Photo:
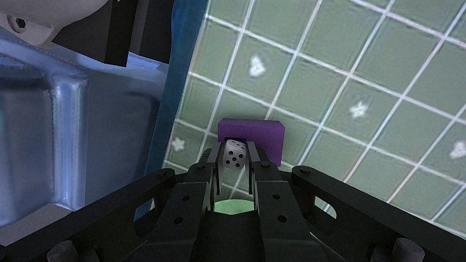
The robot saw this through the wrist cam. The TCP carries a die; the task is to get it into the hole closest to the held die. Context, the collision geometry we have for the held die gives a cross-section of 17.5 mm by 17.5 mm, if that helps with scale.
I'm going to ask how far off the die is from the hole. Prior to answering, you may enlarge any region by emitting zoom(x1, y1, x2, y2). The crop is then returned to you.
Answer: zoom(200, 90, 300, 190)
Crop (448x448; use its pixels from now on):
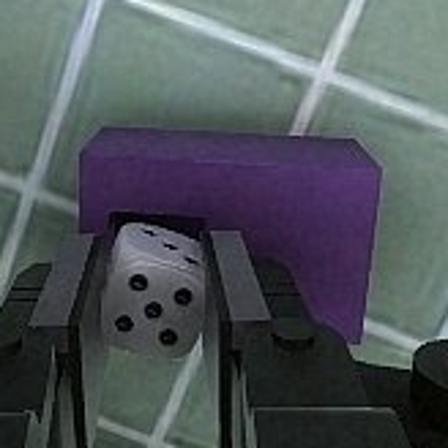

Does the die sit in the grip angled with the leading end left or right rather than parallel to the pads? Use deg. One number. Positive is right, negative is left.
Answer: 0

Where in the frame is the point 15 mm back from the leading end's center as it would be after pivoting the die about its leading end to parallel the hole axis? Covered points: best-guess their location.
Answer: (145, 304)

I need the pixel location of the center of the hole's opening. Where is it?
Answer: (155, 260)

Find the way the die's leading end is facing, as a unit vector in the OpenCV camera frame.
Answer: [0.01, -0.26, 0.96]

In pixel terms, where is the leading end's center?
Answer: (154, 270)

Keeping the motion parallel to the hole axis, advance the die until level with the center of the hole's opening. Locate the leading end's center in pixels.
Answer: (154, 268)

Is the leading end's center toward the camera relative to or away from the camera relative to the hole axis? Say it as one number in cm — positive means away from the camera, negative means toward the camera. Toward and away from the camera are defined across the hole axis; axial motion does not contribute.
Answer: 0.2

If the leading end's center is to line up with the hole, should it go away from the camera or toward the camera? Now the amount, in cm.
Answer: toward, 0.2 cm

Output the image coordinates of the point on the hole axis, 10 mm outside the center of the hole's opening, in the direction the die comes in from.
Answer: (150, 281)

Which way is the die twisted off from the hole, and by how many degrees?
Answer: Clockwise, 16°

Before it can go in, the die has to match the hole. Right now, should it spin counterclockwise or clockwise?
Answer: counterclockwise

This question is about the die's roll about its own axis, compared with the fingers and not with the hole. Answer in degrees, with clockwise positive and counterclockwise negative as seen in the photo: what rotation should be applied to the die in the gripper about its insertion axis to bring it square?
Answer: -20°

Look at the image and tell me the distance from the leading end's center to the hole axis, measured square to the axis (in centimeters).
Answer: 0.2 cm
